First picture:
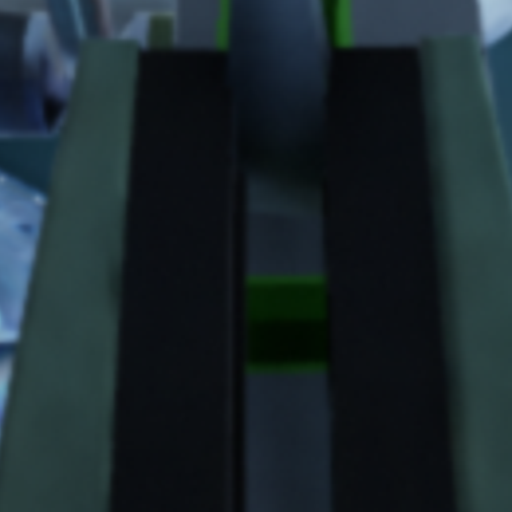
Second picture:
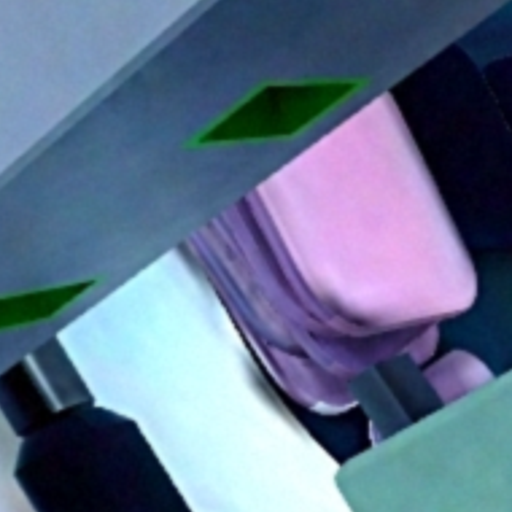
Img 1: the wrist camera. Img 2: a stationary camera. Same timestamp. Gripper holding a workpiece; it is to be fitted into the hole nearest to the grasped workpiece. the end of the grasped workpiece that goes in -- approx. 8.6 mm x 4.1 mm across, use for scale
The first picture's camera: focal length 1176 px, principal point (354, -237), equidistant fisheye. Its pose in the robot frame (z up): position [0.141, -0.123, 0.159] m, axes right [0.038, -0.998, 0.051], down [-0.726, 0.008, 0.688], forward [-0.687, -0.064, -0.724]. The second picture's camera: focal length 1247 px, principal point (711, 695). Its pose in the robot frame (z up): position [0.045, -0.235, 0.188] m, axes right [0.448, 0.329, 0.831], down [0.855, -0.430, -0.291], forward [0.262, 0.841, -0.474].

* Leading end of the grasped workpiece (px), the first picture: (288, 197)
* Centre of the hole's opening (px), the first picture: (292, 323)
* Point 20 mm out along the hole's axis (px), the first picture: (291, 258)
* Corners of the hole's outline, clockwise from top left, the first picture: (228, 284), (354, 282), (359, 362), (228, 364)
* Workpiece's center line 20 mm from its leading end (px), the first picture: (282, 116)
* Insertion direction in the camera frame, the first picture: [-0.04, 0.73, 0.69]
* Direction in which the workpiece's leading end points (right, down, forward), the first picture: [-0.02, 0.66, 0.75]
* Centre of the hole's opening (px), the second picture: (280, 112)
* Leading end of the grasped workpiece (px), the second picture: (377, 367)
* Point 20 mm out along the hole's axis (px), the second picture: (387, 306)
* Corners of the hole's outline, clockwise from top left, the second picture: (195, 142), (266, 86), (359, 83), (291, 134)
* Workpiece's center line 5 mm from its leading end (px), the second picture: (405, 409)
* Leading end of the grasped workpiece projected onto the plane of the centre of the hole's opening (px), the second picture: (248, 137)
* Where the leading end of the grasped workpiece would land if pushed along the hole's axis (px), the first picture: (290, 285)

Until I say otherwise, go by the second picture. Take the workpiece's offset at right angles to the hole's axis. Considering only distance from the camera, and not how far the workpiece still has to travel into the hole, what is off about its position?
It is too far from the camera

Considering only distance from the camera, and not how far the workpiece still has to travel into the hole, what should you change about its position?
Move it closer to the camera

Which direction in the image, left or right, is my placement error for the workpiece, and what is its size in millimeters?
Left, 4 mm

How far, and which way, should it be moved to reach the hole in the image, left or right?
4 mm right

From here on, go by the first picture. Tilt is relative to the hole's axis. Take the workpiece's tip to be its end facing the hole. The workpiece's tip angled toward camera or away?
away

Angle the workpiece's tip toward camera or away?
toward

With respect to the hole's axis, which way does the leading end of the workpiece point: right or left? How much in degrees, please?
1 degree right

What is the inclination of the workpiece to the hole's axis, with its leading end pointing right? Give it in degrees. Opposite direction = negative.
1
